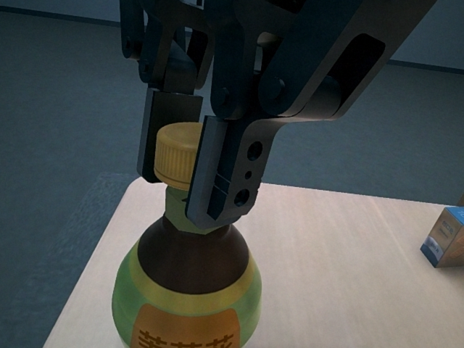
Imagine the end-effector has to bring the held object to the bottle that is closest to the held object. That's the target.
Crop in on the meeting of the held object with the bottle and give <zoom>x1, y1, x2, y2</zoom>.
<zoom>120, 120, 280, 280</zoom>
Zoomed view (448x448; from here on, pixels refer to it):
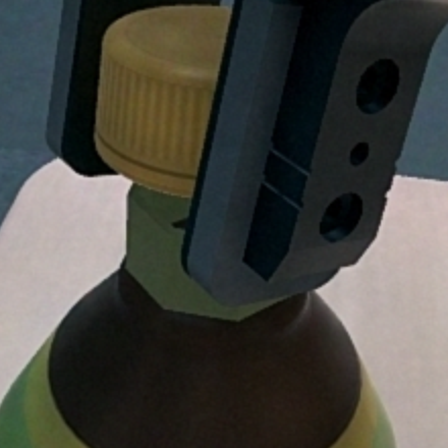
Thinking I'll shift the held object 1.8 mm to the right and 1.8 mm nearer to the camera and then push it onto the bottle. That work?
No. Tilt the held object's top 7° nearer to the camera, pivoting on its bottom. Then make that move, and slide it straight on.
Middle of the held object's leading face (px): (212, 148)
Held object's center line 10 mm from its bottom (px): (217, 81)
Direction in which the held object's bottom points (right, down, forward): [-0.12, 0.90, 0.42]
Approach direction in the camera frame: [-0.13, 0.84, 0.53]
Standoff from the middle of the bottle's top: 5.1 mm
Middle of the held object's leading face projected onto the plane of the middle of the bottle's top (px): (209, 179)
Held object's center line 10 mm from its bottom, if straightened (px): (217, 85)
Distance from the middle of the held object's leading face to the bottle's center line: 2.5 mm
